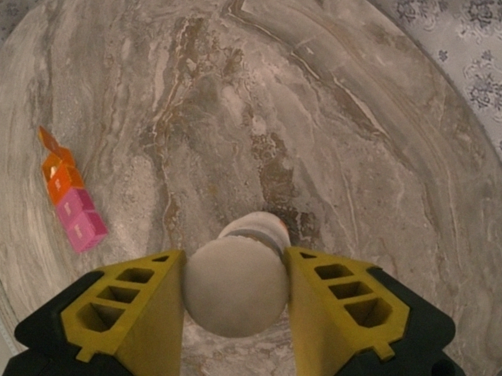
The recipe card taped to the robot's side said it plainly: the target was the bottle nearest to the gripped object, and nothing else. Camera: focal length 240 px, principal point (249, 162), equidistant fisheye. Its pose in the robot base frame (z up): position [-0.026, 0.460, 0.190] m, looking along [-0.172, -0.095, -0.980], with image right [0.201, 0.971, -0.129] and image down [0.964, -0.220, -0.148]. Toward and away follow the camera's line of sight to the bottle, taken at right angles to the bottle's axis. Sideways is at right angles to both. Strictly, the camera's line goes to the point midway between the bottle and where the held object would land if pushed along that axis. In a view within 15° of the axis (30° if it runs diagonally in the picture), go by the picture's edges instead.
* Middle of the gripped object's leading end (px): (235, 282)

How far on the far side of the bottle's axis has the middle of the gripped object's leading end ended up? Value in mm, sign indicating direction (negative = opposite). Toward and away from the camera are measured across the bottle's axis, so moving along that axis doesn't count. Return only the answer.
5.8

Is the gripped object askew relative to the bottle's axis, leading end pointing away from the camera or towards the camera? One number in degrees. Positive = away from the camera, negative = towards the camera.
12
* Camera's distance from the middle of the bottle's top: 11.6 cm
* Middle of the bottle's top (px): (247, 265)
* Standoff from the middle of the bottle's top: 12.1 mm

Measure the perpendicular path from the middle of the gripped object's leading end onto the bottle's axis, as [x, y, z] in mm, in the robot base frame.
[-3.9, 4.3, 0.0]
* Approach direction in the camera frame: [0.13, 0.15, 0.98]

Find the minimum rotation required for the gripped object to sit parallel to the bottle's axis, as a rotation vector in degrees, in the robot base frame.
[12, 6, 0]

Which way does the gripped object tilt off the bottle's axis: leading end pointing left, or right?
Left

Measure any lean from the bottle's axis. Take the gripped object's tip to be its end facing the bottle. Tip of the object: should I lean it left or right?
Right.
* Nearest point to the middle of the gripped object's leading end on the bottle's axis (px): (242, 272)

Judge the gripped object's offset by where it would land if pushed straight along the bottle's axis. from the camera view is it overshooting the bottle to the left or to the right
to the left

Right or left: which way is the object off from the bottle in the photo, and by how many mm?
Left, 0.9 mm

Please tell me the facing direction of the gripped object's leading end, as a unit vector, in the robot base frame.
[0.11, -0.21, -0.97]
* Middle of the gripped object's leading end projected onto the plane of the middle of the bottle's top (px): (239, 274)
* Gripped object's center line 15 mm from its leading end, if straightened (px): (227, 295)

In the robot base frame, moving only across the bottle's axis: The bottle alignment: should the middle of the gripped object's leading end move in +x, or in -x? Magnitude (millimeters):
-x, 3.9 mm
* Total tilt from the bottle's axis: 14°
